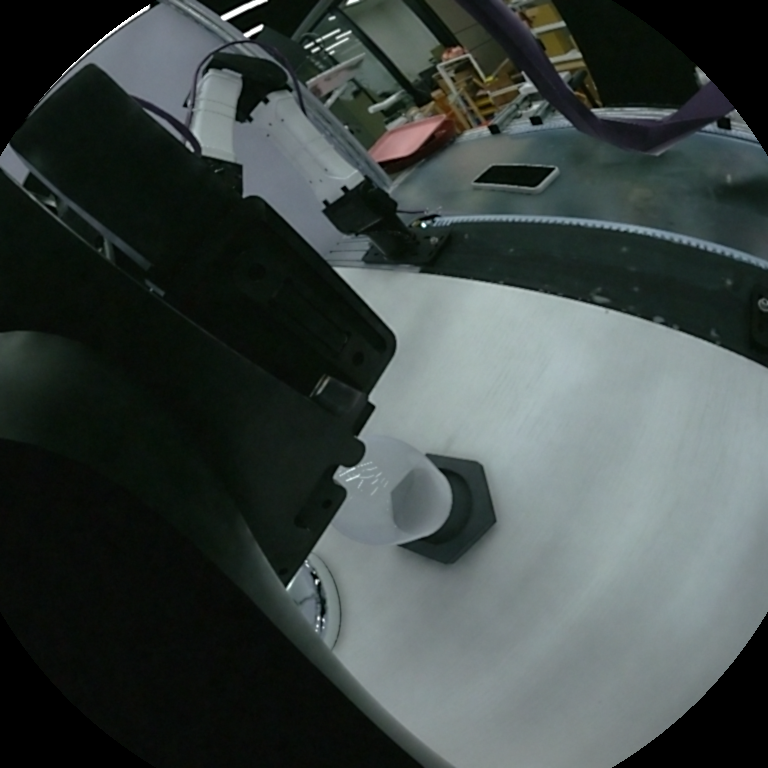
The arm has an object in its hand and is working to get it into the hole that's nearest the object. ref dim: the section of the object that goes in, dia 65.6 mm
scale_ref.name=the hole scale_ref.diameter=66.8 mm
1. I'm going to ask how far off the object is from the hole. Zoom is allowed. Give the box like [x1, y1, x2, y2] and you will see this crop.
[300, 340, 540, 580]
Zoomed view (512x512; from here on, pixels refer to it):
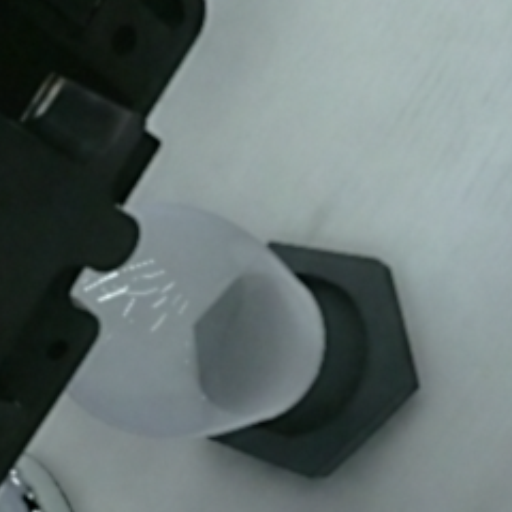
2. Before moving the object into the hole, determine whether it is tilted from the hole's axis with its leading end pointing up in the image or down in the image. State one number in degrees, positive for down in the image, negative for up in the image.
-1
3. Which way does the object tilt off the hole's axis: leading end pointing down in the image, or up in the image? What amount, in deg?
1 degree up
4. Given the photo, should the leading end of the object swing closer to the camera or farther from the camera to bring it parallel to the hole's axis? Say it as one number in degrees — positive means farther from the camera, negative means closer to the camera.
-4
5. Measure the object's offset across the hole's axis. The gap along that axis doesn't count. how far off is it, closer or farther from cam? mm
farther, 14 mm
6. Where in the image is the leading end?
x=251, y=343
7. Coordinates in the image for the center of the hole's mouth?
x=289, y=353
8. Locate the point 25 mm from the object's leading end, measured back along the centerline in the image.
x=219, y=335
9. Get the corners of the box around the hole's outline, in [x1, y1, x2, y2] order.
[218, 272, 368, 436]
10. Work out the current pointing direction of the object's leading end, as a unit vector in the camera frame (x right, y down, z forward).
[0.56, 0.43, 0.71]
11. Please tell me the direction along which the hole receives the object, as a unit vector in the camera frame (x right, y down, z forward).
[0.60, 0.46, 0.66]
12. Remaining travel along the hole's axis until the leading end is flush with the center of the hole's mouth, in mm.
7 mm
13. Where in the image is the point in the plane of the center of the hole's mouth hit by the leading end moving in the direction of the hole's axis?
x=260, y=346
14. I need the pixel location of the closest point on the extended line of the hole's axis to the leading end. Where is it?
x=280, y=350
